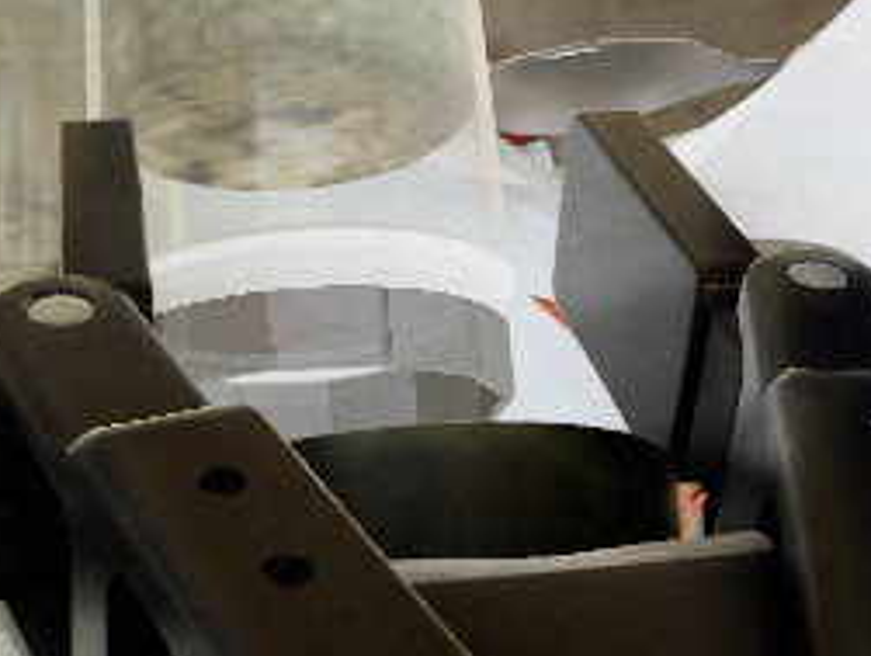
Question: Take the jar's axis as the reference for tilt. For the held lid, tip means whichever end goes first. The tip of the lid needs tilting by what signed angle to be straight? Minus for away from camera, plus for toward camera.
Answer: +3°
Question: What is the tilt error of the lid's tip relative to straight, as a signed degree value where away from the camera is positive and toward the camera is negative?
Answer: +3°
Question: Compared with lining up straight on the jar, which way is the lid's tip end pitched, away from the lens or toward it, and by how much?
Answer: Away from the lens, 3°
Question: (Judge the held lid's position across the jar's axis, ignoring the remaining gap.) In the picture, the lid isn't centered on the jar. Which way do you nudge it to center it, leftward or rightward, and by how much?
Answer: Leftward, 7.6 mm
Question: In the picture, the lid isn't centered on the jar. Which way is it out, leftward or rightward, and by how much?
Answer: Rightward, 7.6 mm
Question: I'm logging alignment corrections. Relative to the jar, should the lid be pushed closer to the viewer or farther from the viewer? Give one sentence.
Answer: It should be pushed farther from the viewer.
